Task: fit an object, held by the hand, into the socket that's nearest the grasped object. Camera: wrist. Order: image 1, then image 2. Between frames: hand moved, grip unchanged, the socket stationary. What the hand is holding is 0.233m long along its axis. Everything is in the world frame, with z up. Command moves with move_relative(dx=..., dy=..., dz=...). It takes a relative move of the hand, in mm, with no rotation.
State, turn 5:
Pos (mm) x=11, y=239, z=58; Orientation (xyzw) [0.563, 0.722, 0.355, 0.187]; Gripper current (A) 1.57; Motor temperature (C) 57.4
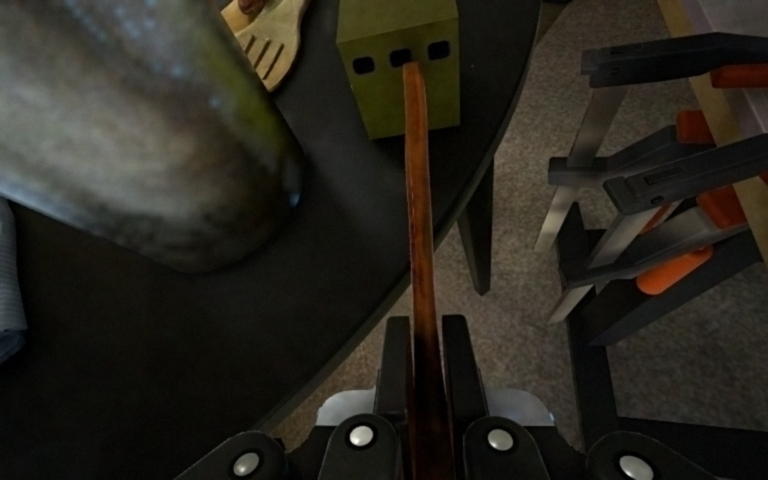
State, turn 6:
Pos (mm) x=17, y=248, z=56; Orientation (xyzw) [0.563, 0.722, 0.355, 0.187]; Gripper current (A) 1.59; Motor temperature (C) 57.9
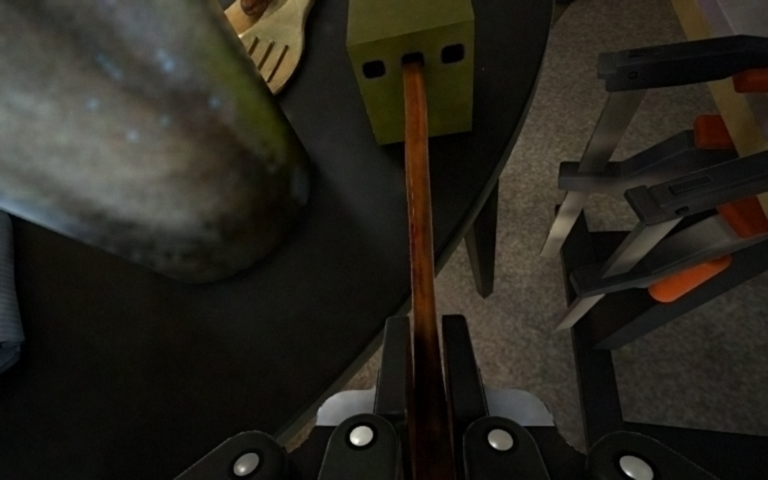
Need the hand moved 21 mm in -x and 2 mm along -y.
move_relative(dx=-21, dy=-2, dz=0)
